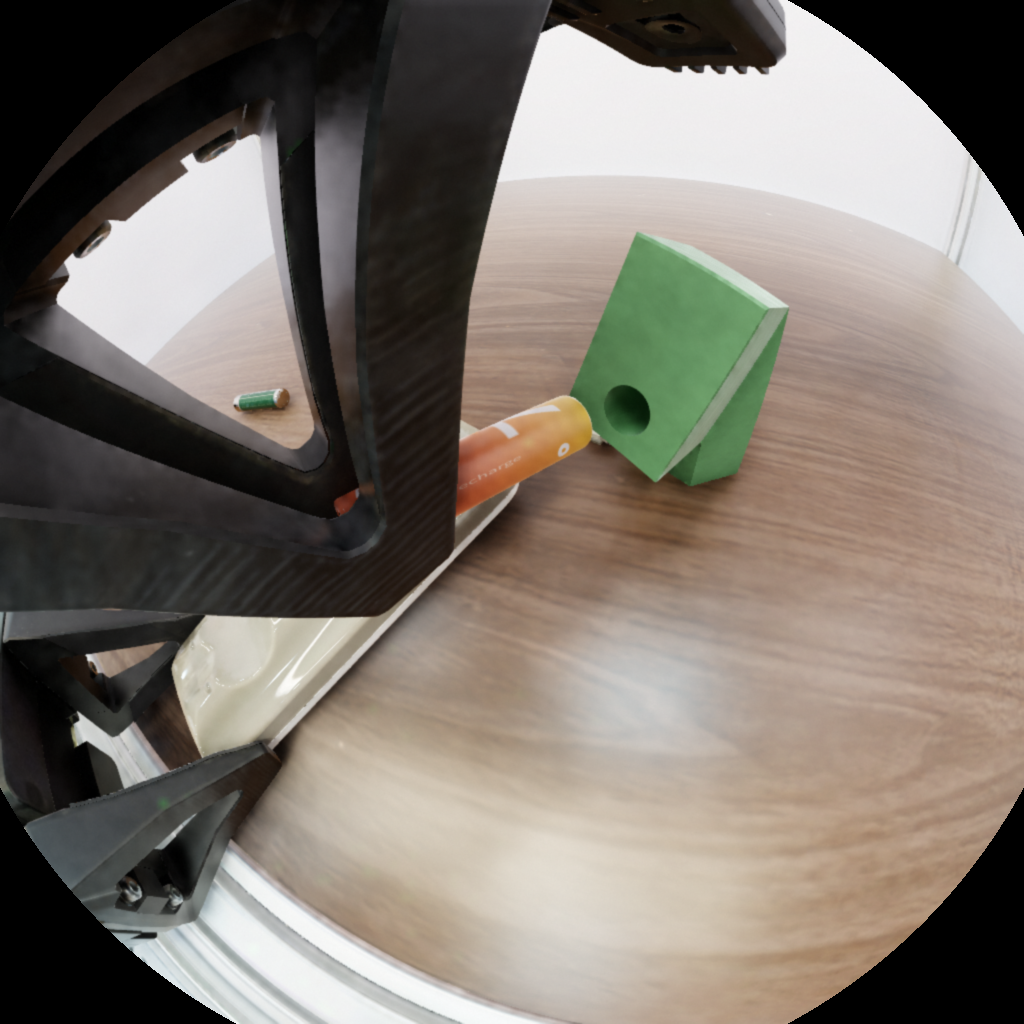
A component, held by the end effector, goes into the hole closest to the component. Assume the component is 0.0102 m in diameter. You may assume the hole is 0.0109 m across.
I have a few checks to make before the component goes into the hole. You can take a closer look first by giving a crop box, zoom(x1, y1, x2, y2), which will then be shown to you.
zoom(440, 270, 700, 530)
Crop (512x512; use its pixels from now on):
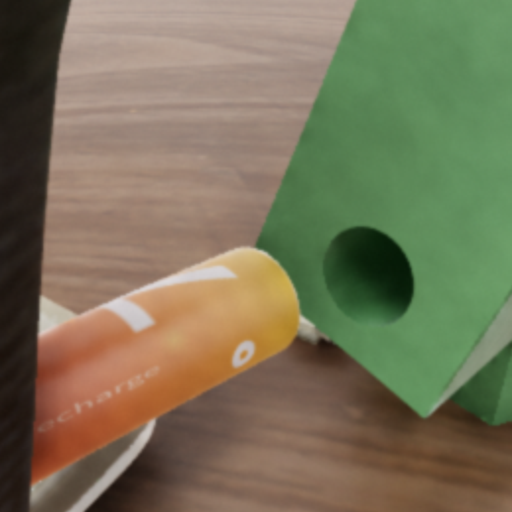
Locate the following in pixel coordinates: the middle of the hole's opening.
x=367, y=277
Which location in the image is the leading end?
x=261, y=298
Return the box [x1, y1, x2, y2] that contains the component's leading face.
[223, 245, 302, 349]
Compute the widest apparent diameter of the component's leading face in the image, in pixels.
111 px
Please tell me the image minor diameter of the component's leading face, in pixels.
70 px
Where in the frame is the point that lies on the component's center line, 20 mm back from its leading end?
x=83, y=384
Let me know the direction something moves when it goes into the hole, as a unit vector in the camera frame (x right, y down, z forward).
[0.69, -0.44, 0.57]
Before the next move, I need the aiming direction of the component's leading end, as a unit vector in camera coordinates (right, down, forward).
[0.78, -0.45, 0.43]
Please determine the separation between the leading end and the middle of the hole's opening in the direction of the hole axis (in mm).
15 mm
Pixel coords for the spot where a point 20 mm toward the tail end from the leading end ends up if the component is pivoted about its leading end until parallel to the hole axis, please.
x=102, y=376
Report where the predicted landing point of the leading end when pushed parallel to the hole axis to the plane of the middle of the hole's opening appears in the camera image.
x=344, y=258
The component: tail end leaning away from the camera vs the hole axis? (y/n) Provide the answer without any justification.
yes
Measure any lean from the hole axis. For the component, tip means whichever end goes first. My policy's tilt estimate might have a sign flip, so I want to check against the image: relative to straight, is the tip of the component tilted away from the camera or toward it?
The tip is tilted toward the camera.
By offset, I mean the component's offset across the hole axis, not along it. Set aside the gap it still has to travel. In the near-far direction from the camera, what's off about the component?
It's too far from the camera.
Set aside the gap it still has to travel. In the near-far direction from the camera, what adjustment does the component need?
Move it nearer the camera.
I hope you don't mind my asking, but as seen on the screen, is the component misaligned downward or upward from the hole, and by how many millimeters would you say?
Upward, 3 mm
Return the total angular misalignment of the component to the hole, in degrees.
9.3°
